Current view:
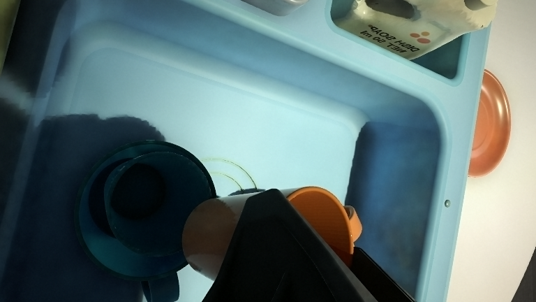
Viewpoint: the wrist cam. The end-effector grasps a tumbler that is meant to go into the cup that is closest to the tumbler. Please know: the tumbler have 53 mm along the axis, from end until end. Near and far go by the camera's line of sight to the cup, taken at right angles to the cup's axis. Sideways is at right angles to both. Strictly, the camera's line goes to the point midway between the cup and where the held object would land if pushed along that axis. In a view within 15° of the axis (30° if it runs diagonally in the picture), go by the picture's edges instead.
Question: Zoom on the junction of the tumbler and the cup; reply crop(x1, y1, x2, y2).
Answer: crop(80, 42, 340, 302)
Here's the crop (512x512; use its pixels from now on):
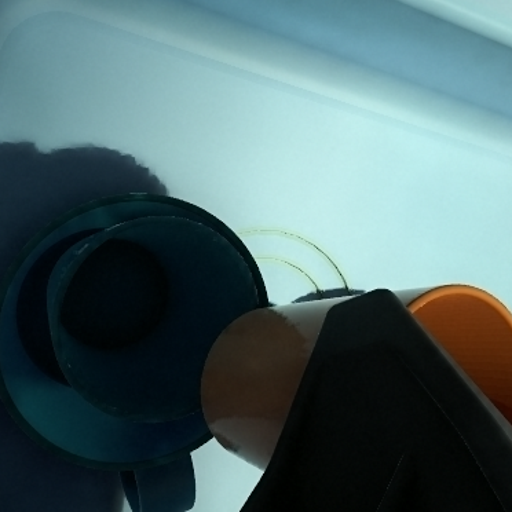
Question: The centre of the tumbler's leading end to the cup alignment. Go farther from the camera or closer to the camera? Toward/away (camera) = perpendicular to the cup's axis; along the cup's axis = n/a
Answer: closer
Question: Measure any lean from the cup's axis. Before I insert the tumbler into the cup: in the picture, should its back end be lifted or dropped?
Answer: Dropped
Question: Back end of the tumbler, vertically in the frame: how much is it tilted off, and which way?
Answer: 11°, up
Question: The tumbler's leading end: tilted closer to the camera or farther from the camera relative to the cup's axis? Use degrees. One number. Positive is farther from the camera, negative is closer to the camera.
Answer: -10
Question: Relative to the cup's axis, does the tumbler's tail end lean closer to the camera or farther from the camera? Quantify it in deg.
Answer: farther, 10 degrees
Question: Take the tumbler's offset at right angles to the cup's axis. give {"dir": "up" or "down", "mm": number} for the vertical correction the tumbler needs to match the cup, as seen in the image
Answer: {"dir": "up", "mm": 1.3}
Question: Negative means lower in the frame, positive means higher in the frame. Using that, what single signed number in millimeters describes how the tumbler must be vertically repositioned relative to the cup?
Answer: +1.3 mm
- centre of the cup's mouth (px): (162, 319)
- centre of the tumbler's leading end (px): (264, 382)
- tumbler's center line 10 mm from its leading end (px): (294, 388)
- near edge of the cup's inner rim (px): (75, 272)
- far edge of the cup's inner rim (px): (240, 362)
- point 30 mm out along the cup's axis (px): (208, 343)
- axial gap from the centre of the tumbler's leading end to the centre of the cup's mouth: 6.4 mm
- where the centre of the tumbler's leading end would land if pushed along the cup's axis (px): (253, 376)
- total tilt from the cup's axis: 14 degrees
